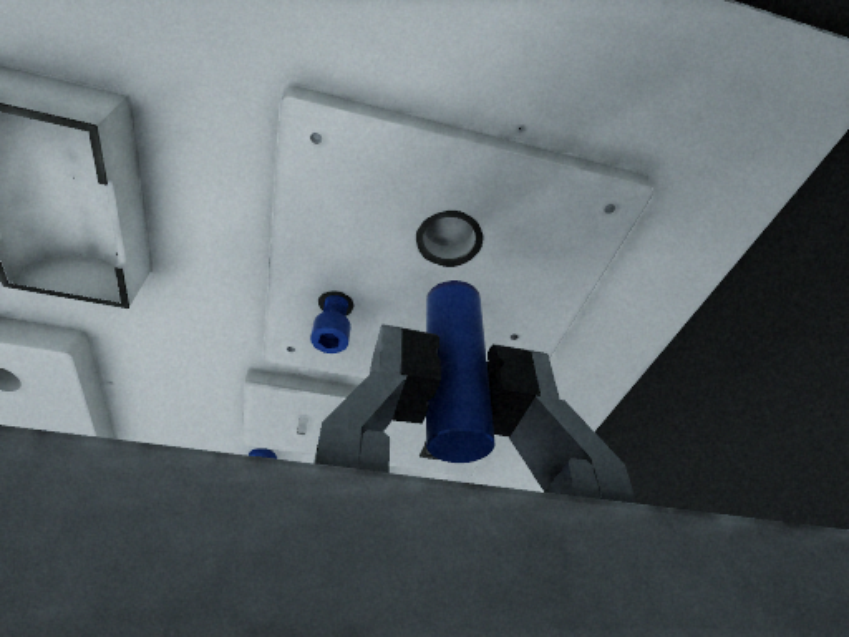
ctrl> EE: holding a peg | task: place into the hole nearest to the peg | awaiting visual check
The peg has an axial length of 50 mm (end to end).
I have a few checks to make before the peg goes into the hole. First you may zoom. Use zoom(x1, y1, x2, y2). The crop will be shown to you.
zoom(330, 80, 720, 470)
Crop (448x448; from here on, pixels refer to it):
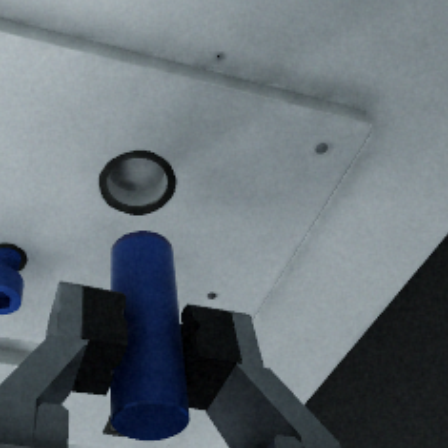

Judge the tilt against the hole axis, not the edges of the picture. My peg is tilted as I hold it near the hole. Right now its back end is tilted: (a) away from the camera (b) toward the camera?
a

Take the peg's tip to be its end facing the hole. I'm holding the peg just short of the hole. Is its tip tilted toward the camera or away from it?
Toward the camera.

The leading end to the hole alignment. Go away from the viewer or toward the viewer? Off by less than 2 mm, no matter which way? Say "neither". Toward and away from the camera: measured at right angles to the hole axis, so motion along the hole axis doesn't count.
toward

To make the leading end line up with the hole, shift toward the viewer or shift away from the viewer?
toward
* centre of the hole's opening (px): [137, 183]
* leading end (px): [141, 252]
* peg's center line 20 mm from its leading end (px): [144, 311]
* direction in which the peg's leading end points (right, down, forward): [0.00, -0.73, 0.68]

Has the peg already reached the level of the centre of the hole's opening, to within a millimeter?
no
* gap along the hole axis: 23.4 mm
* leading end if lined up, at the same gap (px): [139, 237]
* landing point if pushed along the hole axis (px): [139, 197]
